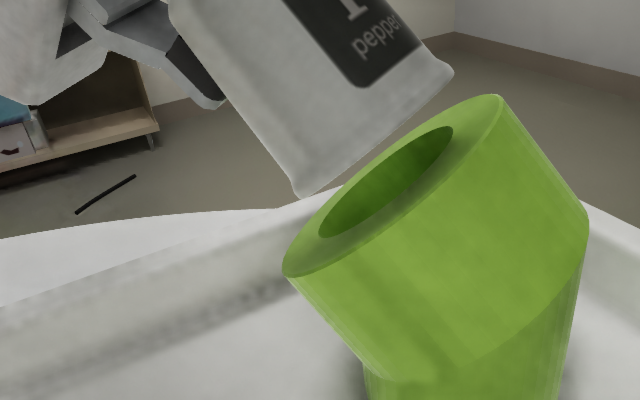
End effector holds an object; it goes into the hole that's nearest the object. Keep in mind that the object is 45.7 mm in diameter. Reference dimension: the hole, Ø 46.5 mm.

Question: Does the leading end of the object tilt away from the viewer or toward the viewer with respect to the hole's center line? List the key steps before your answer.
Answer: Leading end at (375, 138)
30 mm back along its center line: (293, 37)
If it were straight, that would be at (292, 36)
The difference has a component of 1.3 px away from the viewer
At about 0.48 px/mm, that's 1.3 / 0.48 = 2.7 mm
Its rear end leans asin(2.7 / 30) = 5° that way, so its leading end points toward the viewer
=> toward
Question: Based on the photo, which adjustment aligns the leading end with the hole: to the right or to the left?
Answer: left
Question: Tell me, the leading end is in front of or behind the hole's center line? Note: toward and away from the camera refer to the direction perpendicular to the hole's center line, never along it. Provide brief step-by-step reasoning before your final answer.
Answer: Leading end at (375, 138), hole at (382, 180)
Gap along the axis ≈ 13.1 mm
Pushed straight in, it lands at (409, 180)
Its miss has a component of 16.6 px toward the viewer
Scale that way ≈ 0.88 px/mm
Offset = 16.6 / 0.88 = 18.9 mm
=> in front
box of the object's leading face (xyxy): [301, 74, 456, 201]
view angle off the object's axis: 87°
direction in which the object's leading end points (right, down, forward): [0.64, 0.76, 0.08]
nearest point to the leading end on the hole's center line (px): (352, 144)
